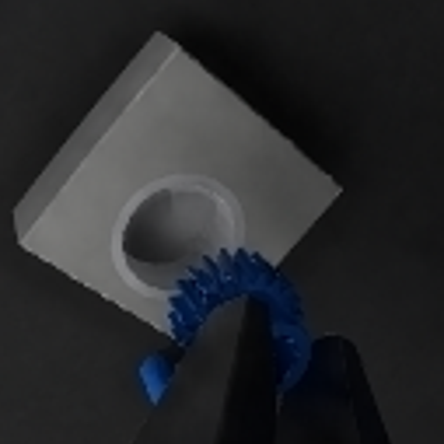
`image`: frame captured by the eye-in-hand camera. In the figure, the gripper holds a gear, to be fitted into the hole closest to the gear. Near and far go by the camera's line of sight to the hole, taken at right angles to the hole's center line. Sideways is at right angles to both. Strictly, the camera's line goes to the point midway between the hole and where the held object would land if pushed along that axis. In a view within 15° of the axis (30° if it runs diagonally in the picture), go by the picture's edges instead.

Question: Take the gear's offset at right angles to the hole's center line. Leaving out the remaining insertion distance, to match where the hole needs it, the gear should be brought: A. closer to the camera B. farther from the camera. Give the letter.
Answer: A

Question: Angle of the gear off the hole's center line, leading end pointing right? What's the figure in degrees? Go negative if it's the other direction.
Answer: -2

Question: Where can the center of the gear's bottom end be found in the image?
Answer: [225, 302]

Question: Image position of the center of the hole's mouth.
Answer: [179, 239]

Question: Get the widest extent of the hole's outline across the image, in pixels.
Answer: 117 px

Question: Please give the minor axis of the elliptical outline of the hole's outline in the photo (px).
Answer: 100 px

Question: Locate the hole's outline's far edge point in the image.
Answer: [206, 280]

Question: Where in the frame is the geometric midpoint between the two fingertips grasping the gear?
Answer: [273, 323]

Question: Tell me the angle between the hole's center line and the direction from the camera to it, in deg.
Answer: 30°

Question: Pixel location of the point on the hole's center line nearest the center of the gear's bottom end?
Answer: [209, 284]

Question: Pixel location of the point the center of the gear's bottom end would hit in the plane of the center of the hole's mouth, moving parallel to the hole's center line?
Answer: [194, 256]

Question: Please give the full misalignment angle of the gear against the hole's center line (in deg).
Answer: 2°
